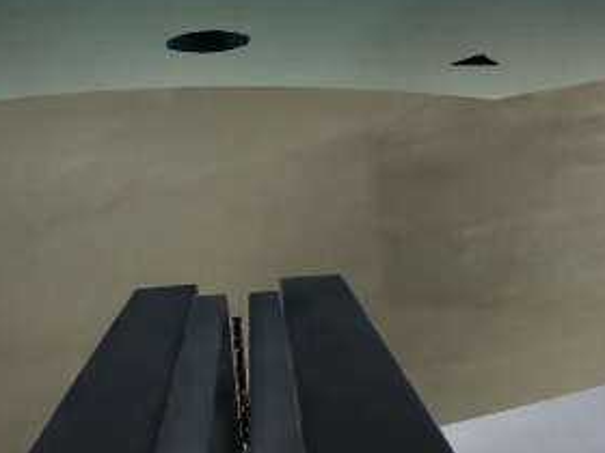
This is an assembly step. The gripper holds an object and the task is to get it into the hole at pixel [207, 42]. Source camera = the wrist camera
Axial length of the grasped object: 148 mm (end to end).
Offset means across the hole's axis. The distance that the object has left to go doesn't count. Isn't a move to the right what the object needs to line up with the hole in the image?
No

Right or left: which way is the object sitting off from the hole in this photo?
right

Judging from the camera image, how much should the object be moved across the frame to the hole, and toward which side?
1 mm toward the left

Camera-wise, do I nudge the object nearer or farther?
nearer

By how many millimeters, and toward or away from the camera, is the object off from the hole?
12 mm away from the camera.

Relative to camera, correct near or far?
Near
